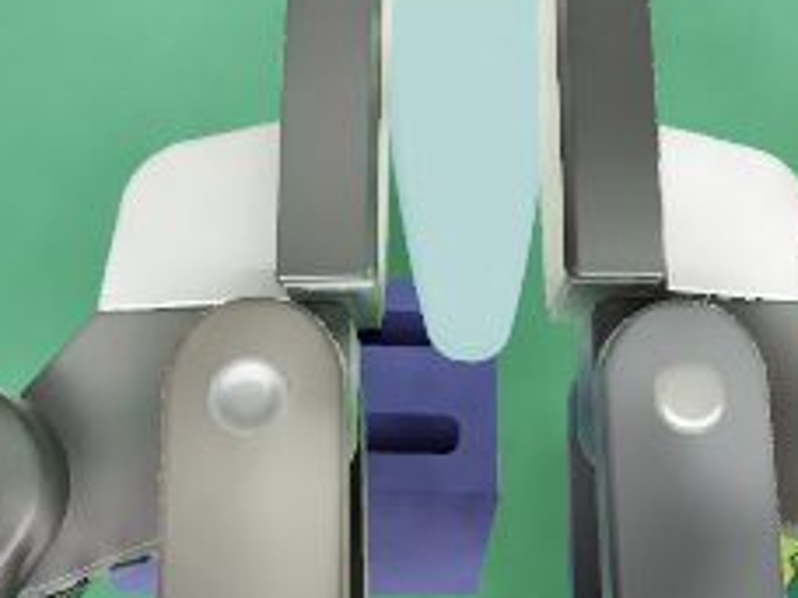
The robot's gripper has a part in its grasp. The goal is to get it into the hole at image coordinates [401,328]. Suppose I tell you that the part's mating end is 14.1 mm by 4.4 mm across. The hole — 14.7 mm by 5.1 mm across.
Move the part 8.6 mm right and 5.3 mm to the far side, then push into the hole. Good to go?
Not yet. That move goes the wrong way. Swing the part's tail end 5.9° right and 4.1° to the near side, pivoting on its leading end. Twist it 2.6° counterclockwise, as seen from its tail end. Shift the part 8.6 mm left and 5.3 mm to the far side. Then guide it straight in.

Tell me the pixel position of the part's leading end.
(469, 354)

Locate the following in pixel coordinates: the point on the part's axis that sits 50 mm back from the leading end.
(469, 42)

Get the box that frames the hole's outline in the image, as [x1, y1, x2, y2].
[341, 309, 460, 347]

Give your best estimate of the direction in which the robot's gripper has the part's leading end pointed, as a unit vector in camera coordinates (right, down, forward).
[-0.05, 0.74, 0.67]

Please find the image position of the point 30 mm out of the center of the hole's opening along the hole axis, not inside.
(417, 180)

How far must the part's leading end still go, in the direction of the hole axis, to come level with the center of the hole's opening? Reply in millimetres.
4.7 mm

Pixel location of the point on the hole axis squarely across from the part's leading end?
(403, 307)

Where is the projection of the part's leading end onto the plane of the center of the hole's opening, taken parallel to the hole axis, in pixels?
(465, 374)
